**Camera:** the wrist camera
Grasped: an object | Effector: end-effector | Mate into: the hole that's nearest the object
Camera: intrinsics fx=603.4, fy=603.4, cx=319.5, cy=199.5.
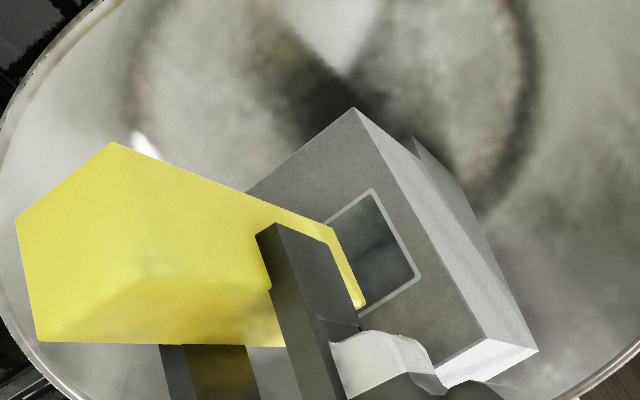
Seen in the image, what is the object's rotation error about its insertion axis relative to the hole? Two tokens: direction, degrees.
clockwise 3
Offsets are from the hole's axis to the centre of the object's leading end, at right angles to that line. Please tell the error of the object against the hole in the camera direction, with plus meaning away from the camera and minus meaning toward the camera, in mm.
+4.7 mm
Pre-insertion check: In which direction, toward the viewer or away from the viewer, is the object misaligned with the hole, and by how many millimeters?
Away from the viewer, 4.7 mm
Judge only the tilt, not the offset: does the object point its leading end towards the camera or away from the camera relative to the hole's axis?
Away
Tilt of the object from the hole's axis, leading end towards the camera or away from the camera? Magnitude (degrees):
4° away
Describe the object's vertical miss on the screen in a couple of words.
Too far down
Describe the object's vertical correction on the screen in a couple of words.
Move it up
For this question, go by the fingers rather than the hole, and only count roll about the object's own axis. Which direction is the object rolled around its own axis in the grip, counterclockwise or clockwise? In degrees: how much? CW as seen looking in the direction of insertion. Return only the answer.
1° counterclockwise
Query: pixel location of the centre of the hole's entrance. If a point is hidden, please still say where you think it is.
(349, 262)
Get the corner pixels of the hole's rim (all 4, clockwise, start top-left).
(291, 249), (370, 192), (416, 276), (328, 333)
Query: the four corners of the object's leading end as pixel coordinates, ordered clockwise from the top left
(261, 271), (332, 226), (368, 304), (291, 348)
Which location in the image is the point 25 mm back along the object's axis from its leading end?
(261, 277)
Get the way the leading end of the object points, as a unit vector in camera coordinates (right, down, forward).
[0.48, 0.22, 0.85]
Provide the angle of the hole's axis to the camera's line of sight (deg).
31
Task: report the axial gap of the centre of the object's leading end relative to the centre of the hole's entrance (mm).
7.7
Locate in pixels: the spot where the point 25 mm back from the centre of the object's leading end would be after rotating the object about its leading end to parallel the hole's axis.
(257, 272)
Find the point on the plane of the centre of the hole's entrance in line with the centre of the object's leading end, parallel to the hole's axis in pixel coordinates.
(326, 290)
